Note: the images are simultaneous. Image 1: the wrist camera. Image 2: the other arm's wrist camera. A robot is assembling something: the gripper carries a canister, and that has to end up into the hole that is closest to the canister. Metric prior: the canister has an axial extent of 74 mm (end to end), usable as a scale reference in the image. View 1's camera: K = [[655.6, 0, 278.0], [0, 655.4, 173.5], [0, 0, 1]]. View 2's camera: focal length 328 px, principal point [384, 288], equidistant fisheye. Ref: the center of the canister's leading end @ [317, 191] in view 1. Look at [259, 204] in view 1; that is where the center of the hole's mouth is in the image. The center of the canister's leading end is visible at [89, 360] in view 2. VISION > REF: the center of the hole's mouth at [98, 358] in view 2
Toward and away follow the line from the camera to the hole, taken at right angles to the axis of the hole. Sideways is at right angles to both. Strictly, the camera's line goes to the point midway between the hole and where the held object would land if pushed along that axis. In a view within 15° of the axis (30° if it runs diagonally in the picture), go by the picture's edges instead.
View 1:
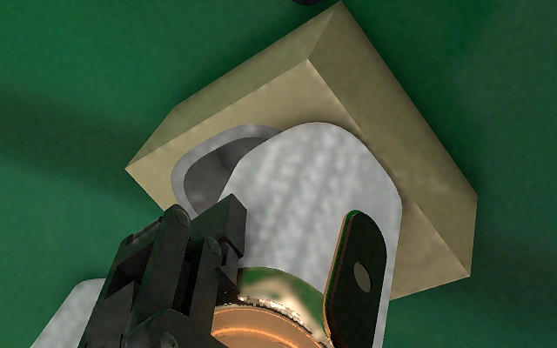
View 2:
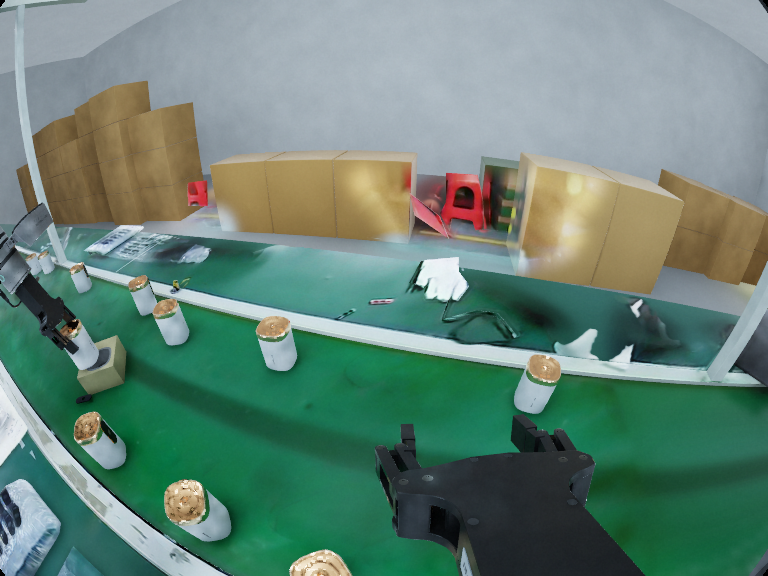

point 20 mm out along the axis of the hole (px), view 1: [239, 243]
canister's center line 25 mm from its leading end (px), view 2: [82, 349]
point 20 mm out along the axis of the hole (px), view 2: [93, 350]
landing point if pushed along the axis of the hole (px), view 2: [89, 360]
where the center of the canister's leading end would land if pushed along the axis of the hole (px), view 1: [318, 188]
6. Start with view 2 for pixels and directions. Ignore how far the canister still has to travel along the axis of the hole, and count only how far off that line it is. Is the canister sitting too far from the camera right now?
Yes
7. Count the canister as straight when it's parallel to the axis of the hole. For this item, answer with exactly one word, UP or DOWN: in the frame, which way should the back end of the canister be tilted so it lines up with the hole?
UP
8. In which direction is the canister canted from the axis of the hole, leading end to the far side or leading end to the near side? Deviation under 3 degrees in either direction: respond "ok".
ok
